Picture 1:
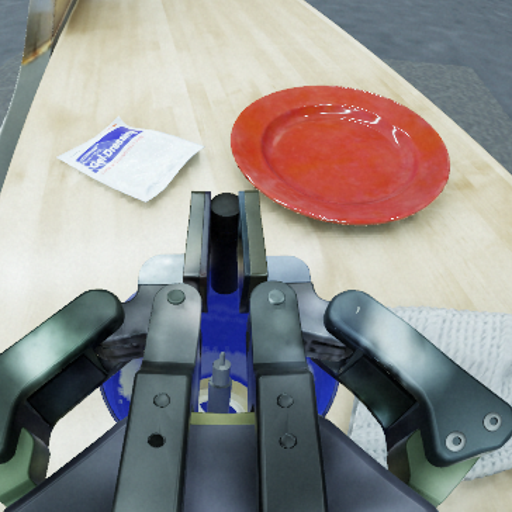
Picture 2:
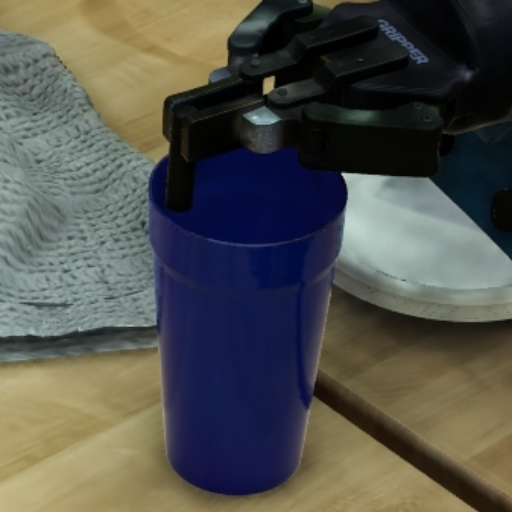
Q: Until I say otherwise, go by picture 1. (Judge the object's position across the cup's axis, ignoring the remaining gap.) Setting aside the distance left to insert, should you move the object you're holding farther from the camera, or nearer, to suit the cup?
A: Nearer
